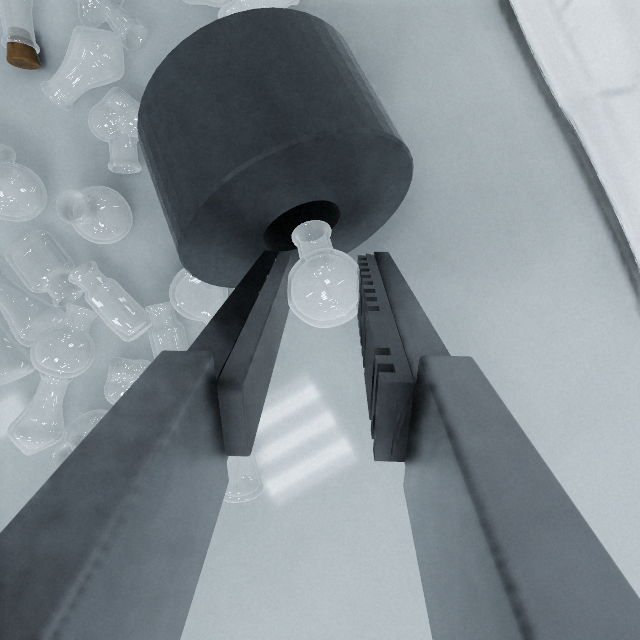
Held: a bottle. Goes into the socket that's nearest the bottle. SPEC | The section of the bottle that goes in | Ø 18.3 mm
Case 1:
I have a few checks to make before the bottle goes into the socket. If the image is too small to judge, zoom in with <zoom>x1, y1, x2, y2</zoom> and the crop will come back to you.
<zoom>230, 170, 400, 340</zoom>
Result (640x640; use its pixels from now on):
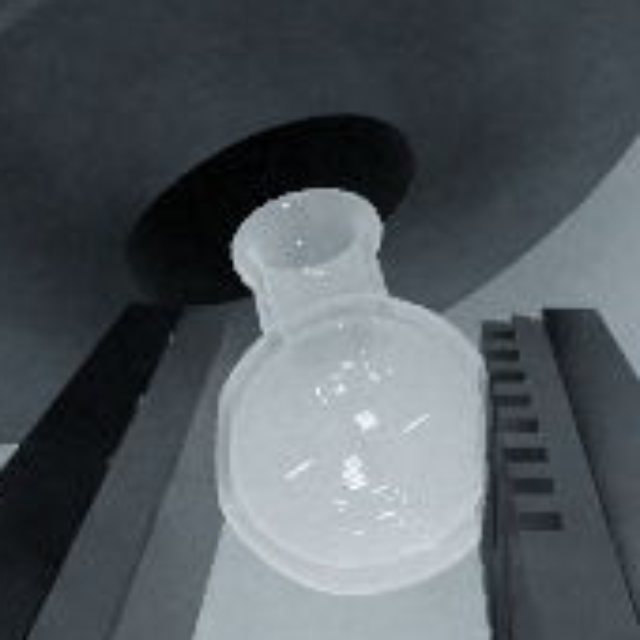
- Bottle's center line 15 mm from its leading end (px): [356, 433]

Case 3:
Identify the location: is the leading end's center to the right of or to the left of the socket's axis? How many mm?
1.4 mm right
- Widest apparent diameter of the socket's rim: 315 px
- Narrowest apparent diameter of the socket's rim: 151 px
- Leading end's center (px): [303, 231]
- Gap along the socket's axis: 0.9 mm
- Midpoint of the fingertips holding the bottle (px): [360, 402]
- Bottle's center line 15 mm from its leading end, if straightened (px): [395, 430]

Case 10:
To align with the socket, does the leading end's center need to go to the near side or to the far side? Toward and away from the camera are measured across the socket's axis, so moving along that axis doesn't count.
Near side

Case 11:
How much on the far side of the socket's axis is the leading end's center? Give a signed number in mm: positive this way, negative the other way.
1.8
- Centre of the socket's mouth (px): [272, 217]
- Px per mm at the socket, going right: 15.6
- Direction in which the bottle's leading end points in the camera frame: [-0.23, -0.91, 0.35]
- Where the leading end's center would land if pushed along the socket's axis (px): [298, 219]

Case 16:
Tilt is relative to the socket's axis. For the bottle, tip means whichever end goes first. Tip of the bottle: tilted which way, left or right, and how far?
9° to the right

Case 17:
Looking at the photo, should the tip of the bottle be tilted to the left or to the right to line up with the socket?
To the left.

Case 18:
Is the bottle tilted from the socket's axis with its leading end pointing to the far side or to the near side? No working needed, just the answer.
Far side

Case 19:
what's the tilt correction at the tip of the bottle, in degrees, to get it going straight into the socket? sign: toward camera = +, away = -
+7°
